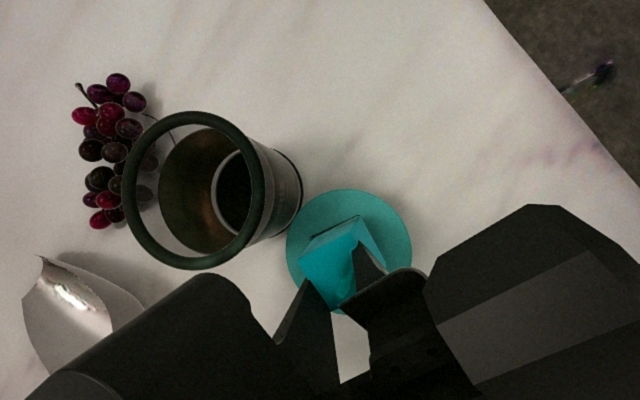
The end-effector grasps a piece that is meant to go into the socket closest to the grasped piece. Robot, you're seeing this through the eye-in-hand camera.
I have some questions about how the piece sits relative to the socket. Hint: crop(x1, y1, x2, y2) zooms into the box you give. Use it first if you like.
crop(280, 200, 420, 340)
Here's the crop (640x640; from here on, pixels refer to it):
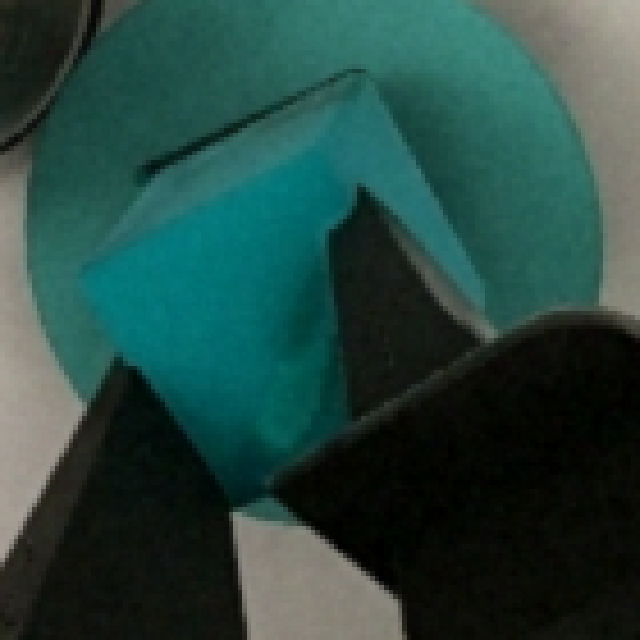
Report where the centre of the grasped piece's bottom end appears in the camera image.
[316, 232]
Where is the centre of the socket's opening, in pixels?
[300, 238]
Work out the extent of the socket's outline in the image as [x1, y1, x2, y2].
[130, 63, 481, 409]
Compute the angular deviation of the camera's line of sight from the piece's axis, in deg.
22.5°
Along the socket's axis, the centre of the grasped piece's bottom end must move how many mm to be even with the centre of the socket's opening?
Can't tell exactly from nearly end-on: about 0 to 14 mm. A look from the side would help.
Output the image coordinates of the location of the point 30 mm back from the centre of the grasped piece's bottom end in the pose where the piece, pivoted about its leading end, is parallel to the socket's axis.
[295, 275]
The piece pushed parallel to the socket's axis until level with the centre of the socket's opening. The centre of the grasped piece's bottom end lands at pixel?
[321, 221]
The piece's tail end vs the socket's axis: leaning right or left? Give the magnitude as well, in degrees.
Left, 6.6°
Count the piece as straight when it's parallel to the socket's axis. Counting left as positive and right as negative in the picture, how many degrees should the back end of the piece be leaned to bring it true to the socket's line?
-6.6°
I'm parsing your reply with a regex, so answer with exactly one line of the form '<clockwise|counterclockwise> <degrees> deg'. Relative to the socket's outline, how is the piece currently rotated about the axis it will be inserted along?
counterclockwise 3.0 deg
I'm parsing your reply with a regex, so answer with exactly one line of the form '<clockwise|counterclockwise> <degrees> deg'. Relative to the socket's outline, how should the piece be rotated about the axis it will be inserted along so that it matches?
clockwise 3.0 deg
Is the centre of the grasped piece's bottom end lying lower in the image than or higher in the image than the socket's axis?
Higher
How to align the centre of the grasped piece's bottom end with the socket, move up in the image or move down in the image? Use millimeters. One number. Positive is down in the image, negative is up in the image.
3
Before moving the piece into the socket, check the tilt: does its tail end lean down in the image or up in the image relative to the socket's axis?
Down
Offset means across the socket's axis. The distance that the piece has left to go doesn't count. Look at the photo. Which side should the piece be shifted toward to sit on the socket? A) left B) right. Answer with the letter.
A
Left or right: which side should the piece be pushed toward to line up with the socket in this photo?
left
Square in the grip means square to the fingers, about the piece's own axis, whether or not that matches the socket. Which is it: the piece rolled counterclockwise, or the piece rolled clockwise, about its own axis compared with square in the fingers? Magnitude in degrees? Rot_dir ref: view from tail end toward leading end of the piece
Clockwise, 8.7°
